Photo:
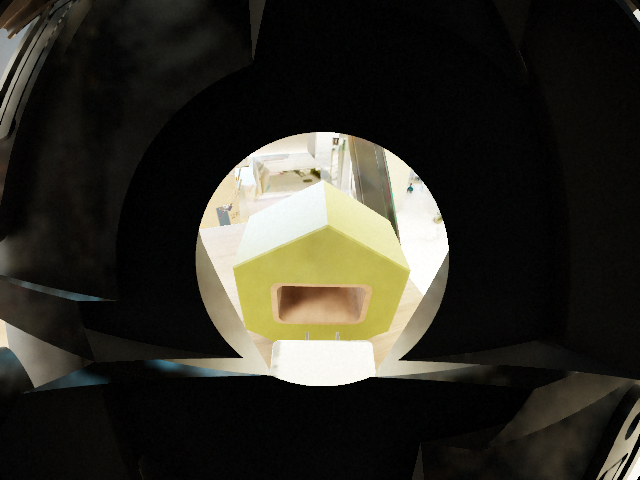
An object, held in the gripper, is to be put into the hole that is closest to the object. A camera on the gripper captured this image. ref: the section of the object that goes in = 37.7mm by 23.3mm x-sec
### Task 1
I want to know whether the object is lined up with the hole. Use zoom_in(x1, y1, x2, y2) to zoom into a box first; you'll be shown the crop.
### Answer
zoom_in(260, 240, 410, 390)
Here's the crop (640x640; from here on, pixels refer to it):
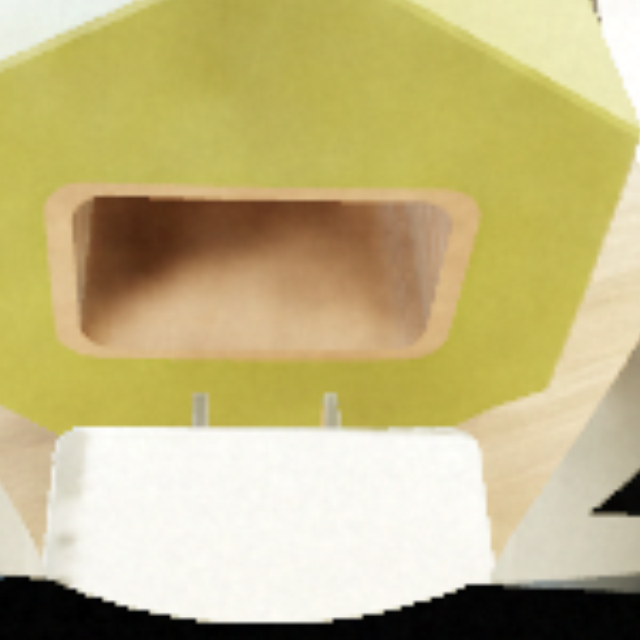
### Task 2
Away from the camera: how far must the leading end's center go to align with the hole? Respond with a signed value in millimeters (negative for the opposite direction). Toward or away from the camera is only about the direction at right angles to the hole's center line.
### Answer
0
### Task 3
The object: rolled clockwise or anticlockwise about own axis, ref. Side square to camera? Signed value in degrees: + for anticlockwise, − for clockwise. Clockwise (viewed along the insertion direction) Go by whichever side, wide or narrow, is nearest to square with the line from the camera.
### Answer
-2
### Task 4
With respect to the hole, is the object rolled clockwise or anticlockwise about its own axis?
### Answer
Anticlockwise
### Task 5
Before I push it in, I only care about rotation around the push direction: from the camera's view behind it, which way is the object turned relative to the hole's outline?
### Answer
Counterclockwise
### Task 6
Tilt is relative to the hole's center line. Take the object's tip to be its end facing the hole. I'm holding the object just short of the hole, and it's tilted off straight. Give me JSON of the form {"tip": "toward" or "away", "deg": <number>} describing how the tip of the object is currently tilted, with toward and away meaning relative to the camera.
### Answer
{"tip": "toward", "deg": 4}
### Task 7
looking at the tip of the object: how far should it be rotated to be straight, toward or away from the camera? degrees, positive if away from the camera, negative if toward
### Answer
+4°
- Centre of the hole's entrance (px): (258, 281)
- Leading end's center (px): (265, 407)
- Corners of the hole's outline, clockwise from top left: (69, 194), (458, 201), (420, 351), (80, 346)
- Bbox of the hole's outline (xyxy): [69, 194, 458, 351]
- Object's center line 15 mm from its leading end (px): (266, 544)
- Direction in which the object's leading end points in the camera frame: [-0.01, -0.63, 0.78]
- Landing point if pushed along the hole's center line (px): (260, 283)
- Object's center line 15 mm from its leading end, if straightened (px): (270, 539)
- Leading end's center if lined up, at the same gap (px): (263, 405)
